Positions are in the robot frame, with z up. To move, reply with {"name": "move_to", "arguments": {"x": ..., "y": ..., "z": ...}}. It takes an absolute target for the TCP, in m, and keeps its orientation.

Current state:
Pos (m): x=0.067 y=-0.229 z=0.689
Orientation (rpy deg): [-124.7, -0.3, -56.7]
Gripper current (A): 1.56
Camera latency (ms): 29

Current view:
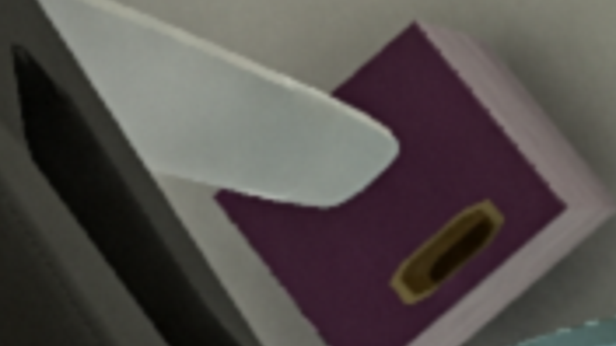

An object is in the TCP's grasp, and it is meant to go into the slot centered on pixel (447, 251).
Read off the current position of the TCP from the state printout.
x=0.067 y=-0.229 z=0.689
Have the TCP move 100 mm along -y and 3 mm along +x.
{"name": "move_to", "arguments": {"x": 0.070, "y": -0.329, "z": 0.689}}
